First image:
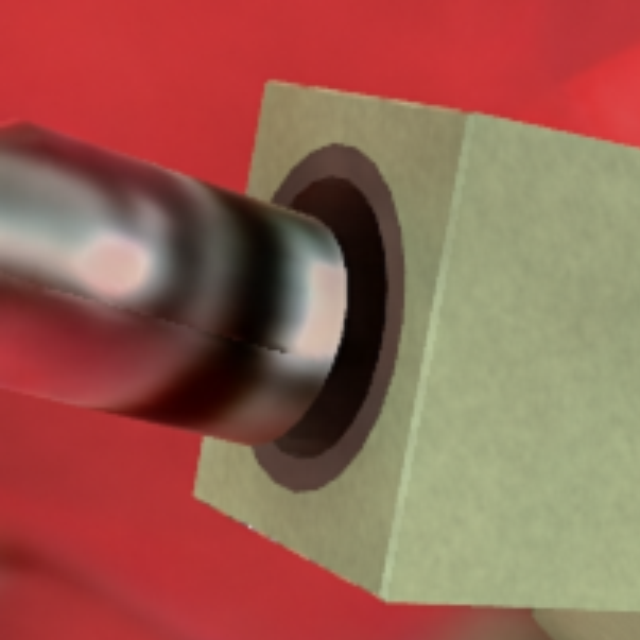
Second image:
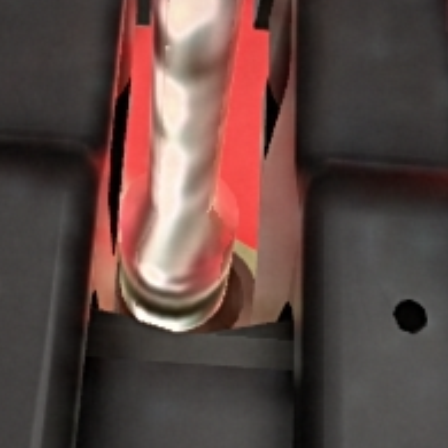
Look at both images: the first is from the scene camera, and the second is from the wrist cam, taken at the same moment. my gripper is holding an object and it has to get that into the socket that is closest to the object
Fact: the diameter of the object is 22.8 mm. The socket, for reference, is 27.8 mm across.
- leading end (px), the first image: (274, 329)
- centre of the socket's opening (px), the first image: (314, 317)
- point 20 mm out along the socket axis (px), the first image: (116, 290)
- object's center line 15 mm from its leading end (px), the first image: (134, 289)
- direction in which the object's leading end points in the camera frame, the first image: [0.66, 0.22, 0.72]
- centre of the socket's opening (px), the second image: (180, 295)
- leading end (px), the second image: (173, 282)
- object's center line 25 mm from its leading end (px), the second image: (178, 224)
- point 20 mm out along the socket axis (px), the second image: (179, 239)
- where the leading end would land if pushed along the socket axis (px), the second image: (173, 293)
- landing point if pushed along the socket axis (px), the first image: (313, 334)
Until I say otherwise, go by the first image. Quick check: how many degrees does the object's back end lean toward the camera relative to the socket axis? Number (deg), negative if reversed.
5.3
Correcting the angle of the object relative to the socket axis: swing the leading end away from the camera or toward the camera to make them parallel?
toward
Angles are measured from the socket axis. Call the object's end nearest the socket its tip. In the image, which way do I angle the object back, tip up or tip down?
Tip up
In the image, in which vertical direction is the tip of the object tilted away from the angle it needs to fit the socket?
Down
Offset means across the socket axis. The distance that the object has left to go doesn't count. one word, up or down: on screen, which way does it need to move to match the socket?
up
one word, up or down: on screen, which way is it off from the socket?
down
